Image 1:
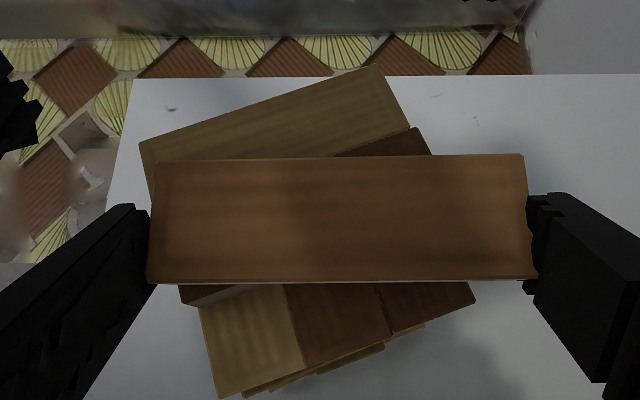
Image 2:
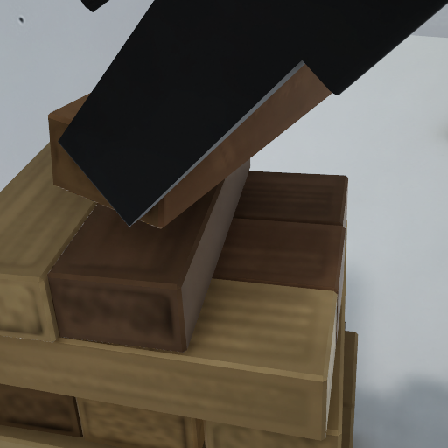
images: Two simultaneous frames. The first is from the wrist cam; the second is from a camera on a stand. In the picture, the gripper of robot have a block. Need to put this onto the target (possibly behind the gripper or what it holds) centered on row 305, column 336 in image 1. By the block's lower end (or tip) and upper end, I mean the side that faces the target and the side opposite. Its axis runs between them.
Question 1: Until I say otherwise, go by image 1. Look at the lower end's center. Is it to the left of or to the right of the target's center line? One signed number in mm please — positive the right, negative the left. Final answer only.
0.5
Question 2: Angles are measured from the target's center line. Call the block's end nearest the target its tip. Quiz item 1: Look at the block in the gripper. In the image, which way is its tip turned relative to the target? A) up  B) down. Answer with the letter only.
A
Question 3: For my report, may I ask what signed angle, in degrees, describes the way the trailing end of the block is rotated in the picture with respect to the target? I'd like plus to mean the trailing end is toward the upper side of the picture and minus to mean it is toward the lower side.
-7°
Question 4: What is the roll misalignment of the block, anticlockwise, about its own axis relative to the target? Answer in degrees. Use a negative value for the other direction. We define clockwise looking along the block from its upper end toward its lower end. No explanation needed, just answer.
-19
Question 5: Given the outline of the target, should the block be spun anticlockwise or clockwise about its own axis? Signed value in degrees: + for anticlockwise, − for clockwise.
19
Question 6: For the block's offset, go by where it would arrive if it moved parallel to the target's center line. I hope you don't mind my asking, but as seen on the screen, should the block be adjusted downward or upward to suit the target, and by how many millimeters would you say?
Downward, 13.5 mm
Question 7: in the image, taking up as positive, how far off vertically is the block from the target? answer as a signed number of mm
+13.5 mm
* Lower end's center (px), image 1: (337, 228)
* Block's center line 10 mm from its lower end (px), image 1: (337, 219)
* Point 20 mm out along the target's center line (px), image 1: (335, 296)
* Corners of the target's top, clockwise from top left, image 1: (279, 278), (361, 248), (396, 334), (307, 368)
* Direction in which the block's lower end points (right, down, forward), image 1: [0.03, 0.23, 0.97]
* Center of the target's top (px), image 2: (280, 249)
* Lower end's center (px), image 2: (215, 130)
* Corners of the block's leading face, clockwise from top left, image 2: (50, 186), (249, 66), (341, 88), (161, 232)
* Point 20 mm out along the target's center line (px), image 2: (279, 153)
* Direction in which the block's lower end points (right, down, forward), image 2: [0.01, 0.86, 0.51]
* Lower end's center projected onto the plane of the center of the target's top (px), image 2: (221, 230)
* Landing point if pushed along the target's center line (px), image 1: (337, 251)
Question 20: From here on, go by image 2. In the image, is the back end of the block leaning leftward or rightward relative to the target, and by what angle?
Rightward, 6°
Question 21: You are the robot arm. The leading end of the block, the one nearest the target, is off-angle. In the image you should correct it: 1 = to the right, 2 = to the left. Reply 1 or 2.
1
